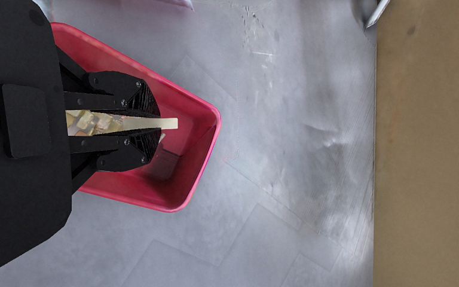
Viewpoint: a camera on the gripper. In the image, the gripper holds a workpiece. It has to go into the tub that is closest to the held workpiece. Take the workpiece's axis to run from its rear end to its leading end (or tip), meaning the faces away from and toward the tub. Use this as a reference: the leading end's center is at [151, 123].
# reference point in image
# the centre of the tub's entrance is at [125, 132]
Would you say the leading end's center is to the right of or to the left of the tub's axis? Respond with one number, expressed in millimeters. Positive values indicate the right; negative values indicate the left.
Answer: 24.5
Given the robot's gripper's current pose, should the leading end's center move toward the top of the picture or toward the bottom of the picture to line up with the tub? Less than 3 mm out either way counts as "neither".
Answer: Down
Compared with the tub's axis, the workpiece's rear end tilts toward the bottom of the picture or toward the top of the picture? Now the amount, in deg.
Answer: Hard to tell from this view: probably between 12.0° up and 32.0° down. A closer look or another angle would help.
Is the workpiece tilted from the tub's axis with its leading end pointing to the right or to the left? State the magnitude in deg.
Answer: Can't tell exactly from this view: somewhere between 12.0° left and 31.0° right. I'd look again from closer, or from another side.
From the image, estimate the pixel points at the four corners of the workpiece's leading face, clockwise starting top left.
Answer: [122, 118], [177, 118], [177, 128], [123, 130]
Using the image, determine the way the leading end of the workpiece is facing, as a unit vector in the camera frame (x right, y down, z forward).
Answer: [-0.42, -0.08, 0.91]
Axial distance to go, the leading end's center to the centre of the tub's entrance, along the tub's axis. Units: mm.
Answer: Unclear when looking along the axis: roughly 0 to 12 mm. A look from the side would settle it.
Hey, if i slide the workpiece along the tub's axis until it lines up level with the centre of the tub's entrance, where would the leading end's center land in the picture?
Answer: [151, 123]
